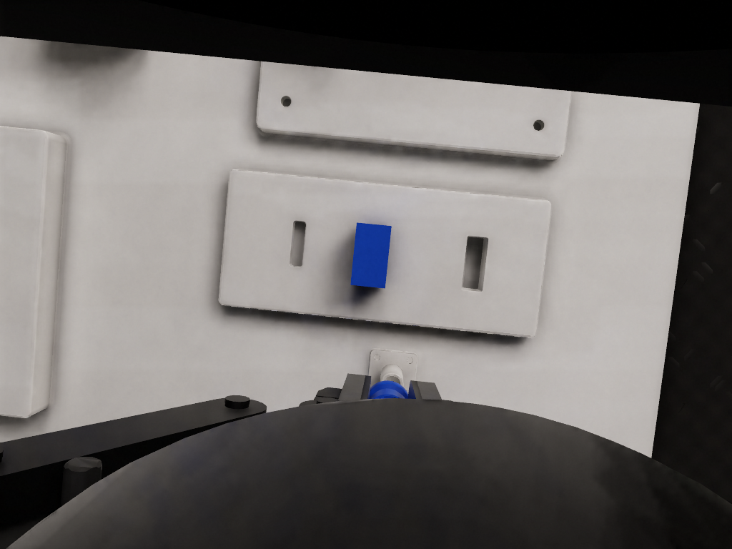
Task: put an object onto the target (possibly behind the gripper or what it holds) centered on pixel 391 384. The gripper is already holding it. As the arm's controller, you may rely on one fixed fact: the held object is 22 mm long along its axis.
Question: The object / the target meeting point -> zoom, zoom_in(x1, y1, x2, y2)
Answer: zoom_in(330, 340, 430, 440)
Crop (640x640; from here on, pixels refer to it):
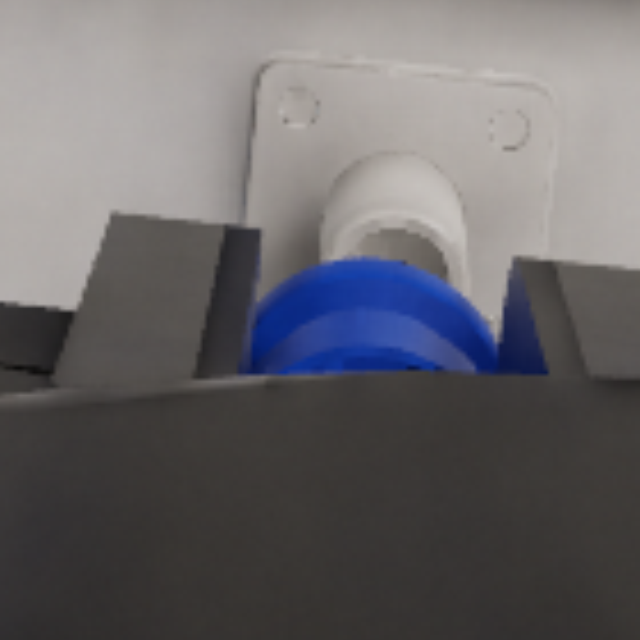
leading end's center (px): (364, 400)
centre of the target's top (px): (394, 285)
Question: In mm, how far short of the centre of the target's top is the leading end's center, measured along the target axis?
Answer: Unclear when looking along the axis: about 24 to 46 mm. A side view would settle it.
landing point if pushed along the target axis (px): (366, 235)
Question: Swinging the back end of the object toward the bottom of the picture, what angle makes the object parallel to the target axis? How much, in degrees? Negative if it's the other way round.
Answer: 0
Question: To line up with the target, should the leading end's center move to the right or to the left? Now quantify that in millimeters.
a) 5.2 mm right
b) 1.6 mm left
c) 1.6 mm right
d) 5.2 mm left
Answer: c
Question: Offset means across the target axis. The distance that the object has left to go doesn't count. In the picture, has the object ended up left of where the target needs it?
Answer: Yes
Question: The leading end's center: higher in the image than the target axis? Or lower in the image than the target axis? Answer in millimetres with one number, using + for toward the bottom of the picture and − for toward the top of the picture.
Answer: -2.8
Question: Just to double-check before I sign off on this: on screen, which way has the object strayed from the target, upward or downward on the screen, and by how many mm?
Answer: Upward, 2.8 mm
